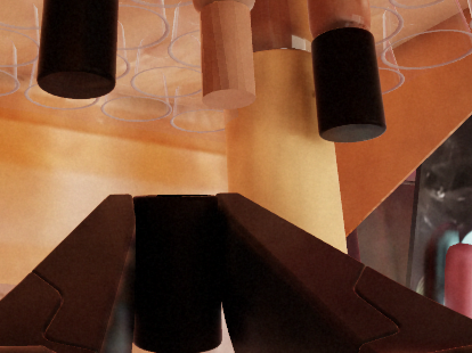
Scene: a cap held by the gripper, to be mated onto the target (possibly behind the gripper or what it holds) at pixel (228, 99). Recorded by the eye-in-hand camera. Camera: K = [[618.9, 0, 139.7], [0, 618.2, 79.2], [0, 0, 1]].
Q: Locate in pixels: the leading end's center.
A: (174, 195)
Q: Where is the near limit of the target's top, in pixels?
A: (229, 89)
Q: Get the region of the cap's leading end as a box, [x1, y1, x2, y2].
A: [131, 194, 218, 196]
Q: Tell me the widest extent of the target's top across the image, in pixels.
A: 54 px
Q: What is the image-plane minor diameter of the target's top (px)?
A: 20 px
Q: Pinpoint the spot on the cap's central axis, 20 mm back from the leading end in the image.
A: (177, 318)
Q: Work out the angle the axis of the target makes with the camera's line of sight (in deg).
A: 68°
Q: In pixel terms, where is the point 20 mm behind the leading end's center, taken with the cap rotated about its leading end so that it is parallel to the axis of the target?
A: (176, 321)
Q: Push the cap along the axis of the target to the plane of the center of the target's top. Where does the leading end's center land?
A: (173, 70)
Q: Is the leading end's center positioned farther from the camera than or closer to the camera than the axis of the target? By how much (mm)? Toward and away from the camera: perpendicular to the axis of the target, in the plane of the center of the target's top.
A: closer, 15.1 mm
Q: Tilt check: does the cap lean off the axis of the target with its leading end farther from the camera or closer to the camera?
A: closer
